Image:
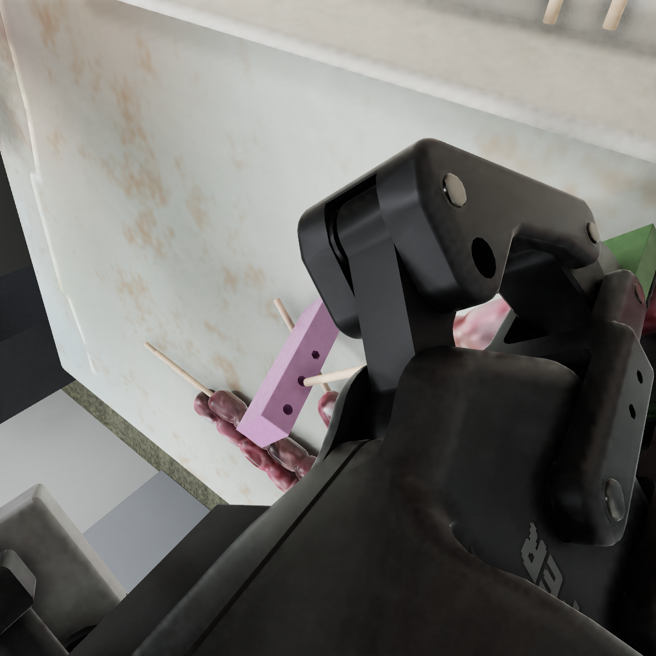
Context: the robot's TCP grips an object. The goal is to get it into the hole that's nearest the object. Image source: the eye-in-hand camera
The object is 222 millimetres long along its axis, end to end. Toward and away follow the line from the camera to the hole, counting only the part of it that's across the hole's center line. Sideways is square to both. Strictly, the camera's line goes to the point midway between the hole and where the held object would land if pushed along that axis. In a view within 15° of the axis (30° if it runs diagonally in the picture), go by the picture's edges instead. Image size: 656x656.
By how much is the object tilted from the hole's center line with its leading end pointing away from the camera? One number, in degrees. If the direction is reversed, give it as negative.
-2

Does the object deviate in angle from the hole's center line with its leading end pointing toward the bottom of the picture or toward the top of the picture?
up

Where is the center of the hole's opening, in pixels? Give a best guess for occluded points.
(302, 381)

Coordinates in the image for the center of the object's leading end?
(305, 382)

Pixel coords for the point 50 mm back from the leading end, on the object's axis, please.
(377, 364)

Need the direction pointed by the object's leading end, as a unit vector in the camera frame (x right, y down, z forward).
[-0.65, 0.23, 0.73]

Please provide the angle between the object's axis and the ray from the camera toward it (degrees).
39°

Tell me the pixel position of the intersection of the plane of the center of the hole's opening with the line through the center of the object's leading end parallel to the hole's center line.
(303, 384)

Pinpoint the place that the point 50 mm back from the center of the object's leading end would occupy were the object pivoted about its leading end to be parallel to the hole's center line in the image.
(366, 347)

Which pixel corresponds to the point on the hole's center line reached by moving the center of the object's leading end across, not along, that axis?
(305, 379)
